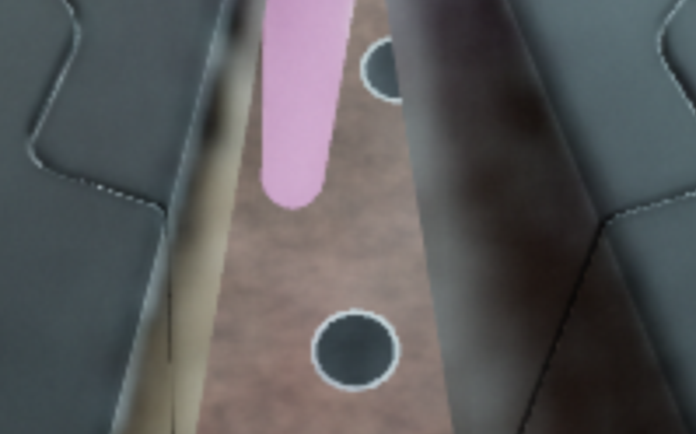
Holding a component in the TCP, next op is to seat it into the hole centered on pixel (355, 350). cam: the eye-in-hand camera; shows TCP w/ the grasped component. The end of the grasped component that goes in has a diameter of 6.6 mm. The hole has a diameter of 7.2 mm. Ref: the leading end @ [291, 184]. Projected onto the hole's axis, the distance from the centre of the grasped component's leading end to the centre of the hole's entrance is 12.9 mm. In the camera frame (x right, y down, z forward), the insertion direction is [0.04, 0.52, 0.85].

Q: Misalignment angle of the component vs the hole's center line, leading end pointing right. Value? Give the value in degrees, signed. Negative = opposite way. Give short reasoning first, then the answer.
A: Leading end at [291, 184]
20 mm back along its center line: [303, 60]
If it were straight, that would be at [276, 53]
The difference has a component of 25.4 px right
At about 12.84 px/mm, that's 25.4 / 12.84 = 2.0 mm
Its tail end leans asin(2.0 / 20) = 6° that way, so its leading end points left
Final answer: -6
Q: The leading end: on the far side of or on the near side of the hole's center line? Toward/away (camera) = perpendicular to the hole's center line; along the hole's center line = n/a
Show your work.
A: Leading end at [291, 184], hole at [355, 350]
Gap along the axis ≈ 12.9 mm
Pushed straight in, it lands at [300, 254]
Its miss has a component of 100.1 px to the far side
Scale that way ≈ 9.73 px/mm
Offset = 100.1 / 9.73 = 10.3 mm
Final answer: Far side
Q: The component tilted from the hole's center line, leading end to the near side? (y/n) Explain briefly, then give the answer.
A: If it were straight, the component would be seen about 31° from end-on
It's seen about 29° from end-on
Its tail end leans 31 - 29 = 2° to the near side, so its leading end points to the far side
Final answer: No
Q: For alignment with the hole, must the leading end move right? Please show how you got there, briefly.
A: Leading end at [291, 184], hole at [355, 350]
Gap along the axis ≈ 12.9 mm
Pushed straight in, it lands at [300, 254]
Its miss has a component of 46.2 px left
Scale that way ≈ 10.89 px/mm
Offset = 46.2 / 10.89 = 4.2 mm
Final answer: Yes
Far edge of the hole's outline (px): [351, 314]
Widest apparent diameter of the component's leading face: 62 px
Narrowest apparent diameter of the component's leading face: 54 px
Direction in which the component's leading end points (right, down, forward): [-0.06, 0.49, 0.87]
